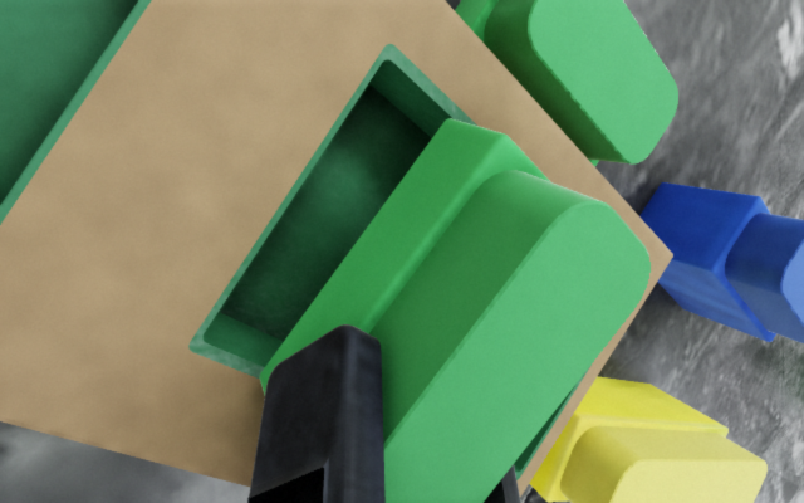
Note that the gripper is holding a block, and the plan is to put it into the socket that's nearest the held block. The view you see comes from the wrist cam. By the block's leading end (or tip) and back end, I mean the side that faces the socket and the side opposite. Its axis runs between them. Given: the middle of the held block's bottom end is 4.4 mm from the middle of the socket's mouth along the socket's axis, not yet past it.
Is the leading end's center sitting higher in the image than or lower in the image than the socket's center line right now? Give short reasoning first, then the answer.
Leading end at (405, 284), socket at (359, 239)
Gap along the axis ≈ 4.4 mm
Pushed straight in, it lands at (396, 277)
Its miss has a component of 43.4 px down in the image
Scale that way ≈ 4.5 px/mm
Offset = 43.4 / 4.5 = 9.6 mm
=> Lower

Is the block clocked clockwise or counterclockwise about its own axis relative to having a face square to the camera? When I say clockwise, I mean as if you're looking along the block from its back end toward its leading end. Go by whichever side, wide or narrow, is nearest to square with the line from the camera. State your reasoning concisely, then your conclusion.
Across its leading end, its midline runs from (318, 401) to (495, 162)
Square to the camera, that would run from (298, 391) to (509, 179)
So it's rolled about 11° counterclockwise
=> Counterclockwise

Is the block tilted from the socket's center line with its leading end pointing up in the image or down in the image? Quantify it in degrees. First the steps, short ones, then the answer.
Leading end at (405, 284)
30 mm back along its center line: (486, 365)
If it were straight, that would be at (490, 345)
The difference has a component of 21.0 px down in the image
At about 5.7 px/mm, that's 21.0 / 5.7 = 3.7 mm
Its back end leans asin(3.7 / 30) = 7° that way, so its leading end points up in the image
=> Up, 7°
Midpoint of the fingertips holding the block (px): (395, 383)
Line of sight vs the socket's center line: 25°
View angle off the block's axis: 37°
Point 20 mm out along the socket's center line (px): (401, 267)
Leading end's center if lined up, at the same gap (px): (367, 244)
